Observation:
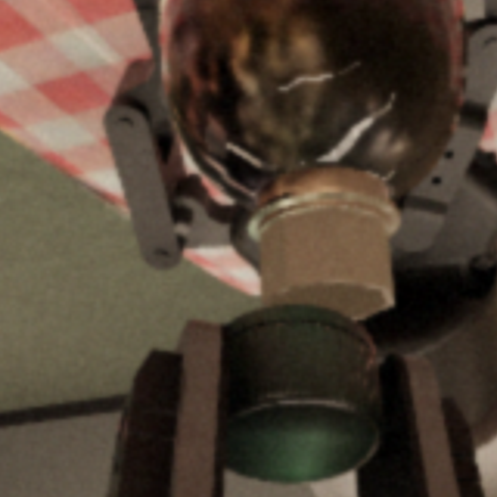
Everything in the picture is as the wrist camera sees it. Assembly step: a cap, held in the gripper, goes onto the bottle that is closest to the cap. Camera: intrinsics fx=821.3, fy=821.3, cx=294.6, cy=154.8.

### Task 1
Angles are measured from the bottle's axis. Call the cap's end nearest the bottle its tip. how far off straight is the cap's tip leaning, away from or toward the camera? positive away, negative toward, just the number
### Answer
+20°
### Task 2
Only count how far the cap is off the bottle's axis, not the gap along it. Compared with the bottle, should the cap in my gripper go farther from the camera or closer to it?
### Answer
It should go closer to the camera.
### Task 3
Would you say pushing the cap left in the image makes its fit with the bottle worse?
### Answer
Yes
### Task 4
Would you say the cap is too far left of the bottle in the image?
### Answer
Yes
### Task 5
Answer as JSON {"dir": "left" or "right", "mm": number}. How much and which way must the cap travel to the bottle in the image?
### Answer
{"dir": "right", "mm": 7}
